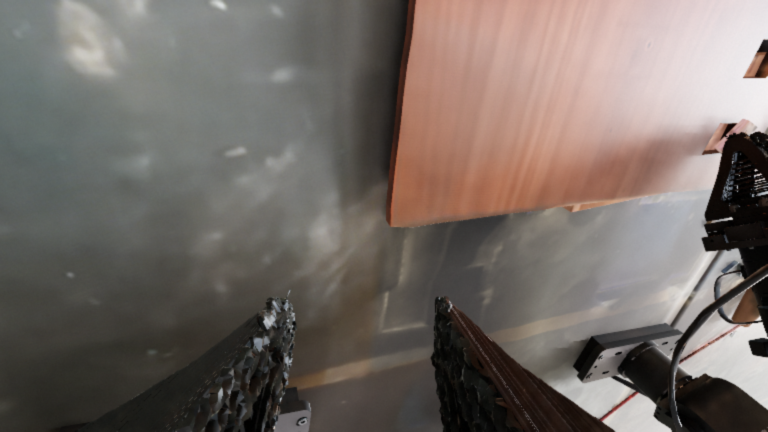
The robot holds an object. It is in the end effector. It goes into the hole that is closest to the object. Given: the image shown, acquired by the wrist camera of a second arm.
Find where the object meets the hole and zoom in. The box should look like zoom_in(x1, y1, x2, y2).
zoom_in(668, 90, 768, 190)
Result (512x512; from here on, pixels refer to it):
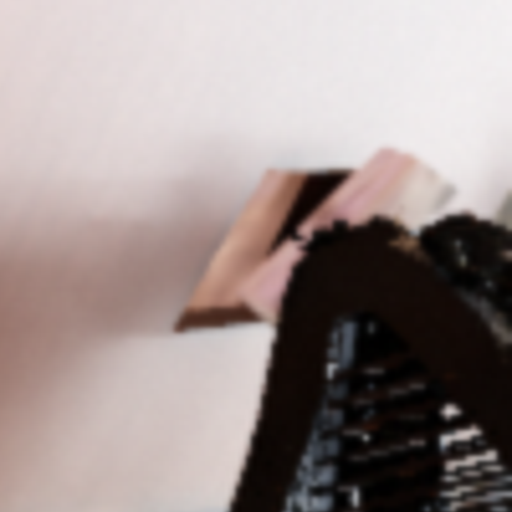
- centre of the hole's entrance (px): [274, 248]
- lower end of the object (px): [327, 235]
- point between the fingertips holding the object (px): [380, 231]
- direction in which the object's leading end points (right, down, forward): [-0.31, -0.58, 0.75]
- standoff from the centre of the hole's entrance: 7 mm
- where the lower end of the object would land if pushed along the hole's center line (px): [286, 225]
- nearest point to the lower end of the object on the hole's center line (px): [315, 259]
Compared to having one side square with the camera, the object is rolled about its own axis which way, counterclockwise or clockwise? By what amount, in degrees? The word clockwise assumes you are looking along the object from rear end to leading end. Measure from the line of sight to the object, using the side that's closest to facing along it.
clockwise, 9°
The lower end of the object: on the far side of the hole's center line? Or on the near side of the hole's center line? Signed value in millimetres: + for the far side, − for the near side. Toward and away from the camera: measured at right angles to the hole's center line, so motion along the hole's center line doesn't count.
-1
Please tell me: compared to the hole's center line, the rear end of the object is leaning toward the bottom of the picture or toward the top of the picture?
down
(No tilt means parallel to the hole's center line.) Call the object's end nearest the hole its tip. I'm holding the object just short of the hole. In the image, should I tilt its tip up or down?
Down
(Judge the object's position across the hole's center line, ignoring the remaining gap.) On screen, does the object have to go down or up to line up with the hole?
Down
